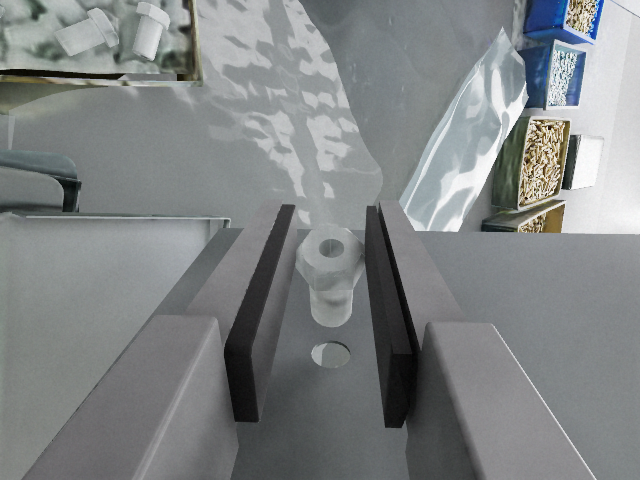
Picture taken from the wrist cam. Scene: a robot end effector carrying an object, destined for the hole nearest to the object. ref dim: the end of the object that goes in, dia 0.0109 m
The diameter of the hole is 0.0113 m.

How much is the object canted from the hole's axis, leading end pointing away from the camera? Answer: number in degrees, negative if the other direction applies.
21

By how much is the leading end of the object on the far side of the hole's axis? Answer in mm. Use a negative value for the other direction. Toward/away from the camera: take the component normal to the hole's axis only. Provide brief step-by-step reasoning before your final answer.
Leading end at (331, 310), hole at (330, 353)
Gap along the axis ≈ 15.3 mm
Pushed straight in, it lands at (331, 354)
Its miss has a component of 0.5 px toward the camera
Scale that way ≈ 2.44 px/mm
Offset = 0.5 / 2.44 = 0.2 mm
So: -0.2
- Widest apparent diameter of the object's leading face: 40 px
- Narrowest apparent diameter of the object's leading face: 34 px
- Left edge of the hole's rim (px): (311, 353)
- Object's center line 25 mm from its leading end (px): (331, 248)
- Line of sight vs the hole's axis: 48°
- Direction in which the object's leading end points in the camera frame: [0.02, 0.70, 0.71]
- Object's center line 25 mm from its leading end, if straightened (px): (331, 226)
